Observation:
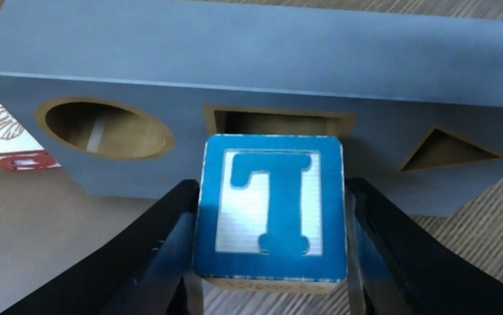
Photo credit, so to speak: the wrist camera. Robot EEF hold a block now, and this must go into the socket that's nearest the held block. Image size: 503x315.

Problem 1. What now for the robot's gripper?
Tilt the block's back end 3 degrees toward the viewer, pivoting on its leading end. Twist it 5 degrees clockwise, as seen from its back end. Move the block 4.1 mm away from the viewer. Then guide it straight in.
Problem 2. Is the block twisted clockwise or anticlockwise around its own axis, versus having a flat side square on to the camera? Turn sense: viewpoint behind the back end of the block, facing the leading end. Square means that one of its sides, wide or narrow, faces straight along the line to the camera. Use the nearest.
Anticlockwise
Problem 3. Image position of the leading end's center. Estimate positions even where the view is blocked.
(275, 158)
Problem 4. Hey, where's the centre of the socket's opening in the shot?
(276, 143)
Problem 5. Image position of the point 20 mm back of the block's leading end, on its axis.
(272, 238)
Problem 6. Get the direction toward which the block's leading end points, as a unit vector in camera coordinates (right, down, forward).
[0.04, -0.88, 0.47]
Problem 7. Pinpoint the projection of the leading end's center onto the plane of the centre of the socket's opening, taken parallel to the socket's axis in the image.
(276, 136)
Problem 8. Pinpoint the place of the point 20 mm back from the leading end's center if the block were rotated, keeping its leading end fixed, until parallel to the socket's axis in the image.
(271, 237)
